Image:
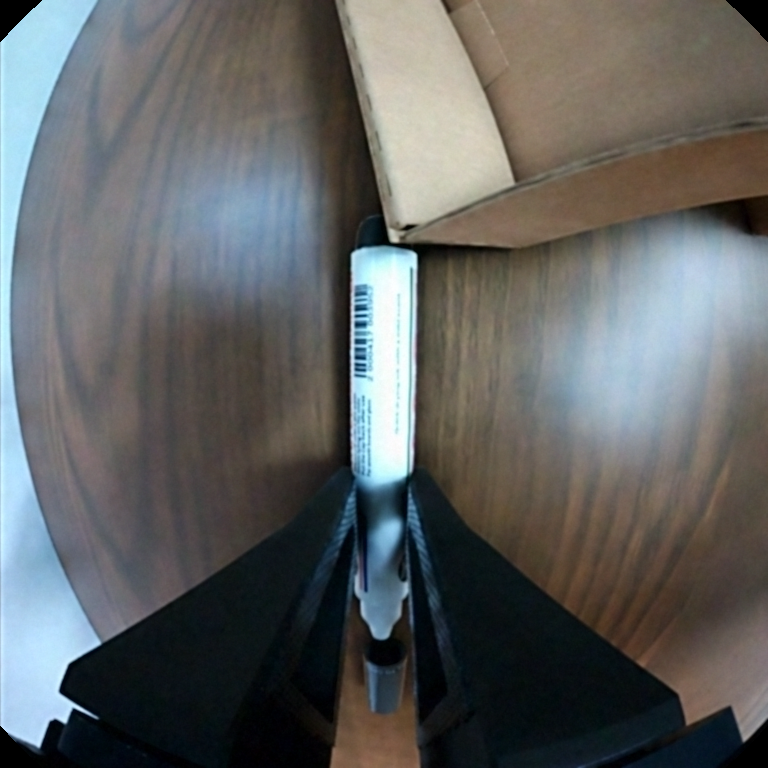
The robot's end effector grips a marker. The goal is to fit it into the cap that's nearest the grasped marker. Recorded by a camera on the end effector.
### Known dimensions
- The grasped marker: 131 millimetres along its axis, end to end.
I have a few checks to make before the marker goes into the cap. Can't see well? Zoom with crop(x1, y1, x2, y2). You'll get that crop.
crop(320, 580, 430, 690)
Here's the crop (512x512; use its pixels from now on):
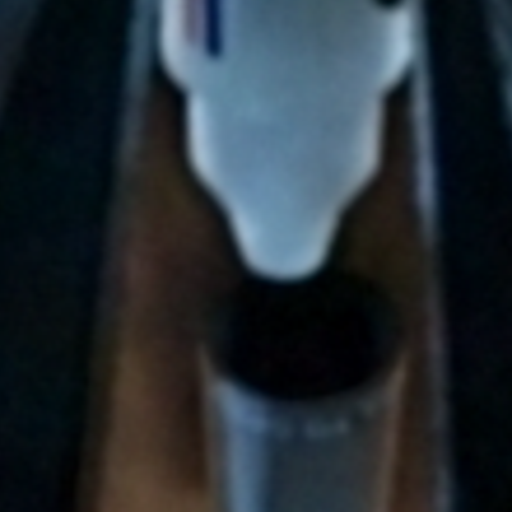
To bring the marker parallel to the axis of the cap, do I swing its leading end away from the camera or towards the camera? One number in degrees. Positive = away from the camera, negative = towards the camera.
1
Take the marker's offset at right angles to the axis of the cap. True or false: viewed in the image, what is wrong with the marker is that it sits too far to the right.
False
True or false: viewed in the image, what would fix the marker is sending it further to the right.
True
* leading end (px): [284, 304]
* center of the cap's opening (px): [303, 331]
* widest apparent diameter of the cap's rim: 179 px
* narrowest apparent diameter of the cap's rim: 126 px
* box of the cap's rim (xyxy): [214, 269, 393, 396]
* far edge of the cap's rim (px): [304, 269]
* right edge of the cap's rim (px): [393, 331]
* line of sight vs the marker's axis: 40 degrees
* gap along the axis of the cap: 4.0 mm
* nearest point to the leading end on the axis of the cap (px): [304, 300]
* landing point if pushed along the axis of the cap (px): [283, 335]
